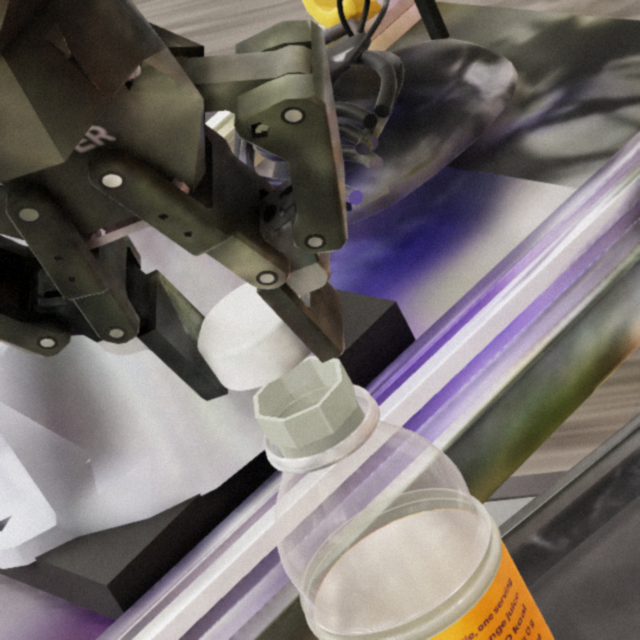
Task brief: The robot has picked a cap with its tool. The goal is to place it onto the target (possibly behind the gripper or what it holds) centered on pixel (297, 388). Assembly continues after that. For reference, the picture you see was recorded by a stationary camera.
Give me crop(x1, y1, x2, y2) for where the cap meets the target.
crop(140, 260, 380, 500)
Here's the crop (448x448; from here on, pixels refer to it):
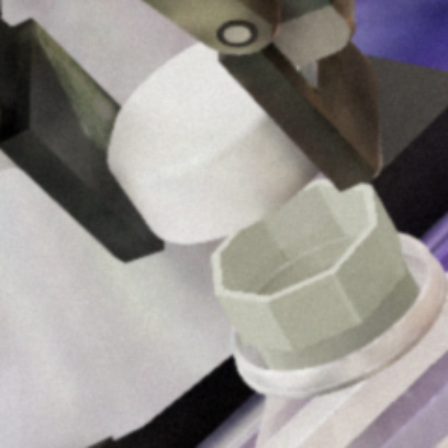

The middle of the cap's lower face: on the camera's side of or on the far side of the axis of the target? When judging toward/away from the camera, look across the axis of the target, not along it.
Camera's side

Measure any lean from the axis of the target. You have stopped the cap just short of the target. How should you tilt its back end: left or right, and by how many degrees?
Right, 4.8°

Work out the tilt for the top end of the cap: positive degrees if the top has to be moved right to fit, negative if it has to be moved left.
+4.8°

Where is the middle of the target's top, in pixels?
[293, 239]

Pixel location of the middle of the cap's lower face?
[247, 164]

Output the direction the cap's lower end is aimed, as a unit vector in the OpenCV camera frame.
[0.49, 0.74, 0.46]

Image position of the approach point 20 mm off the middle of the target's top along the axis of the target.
[237, 138]

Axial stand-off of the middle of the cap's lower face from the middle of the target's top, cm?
1.61 cm

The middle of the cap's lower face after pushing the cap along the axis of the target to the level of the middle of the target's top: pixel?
[292, 245]

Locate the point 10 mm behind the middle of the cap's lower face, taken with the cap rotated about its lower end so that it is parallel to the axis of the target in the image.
[218, 113]

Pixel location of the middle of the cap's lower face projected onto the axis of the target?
[248, 158]

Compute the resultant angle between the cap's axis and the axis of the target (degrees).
5.1
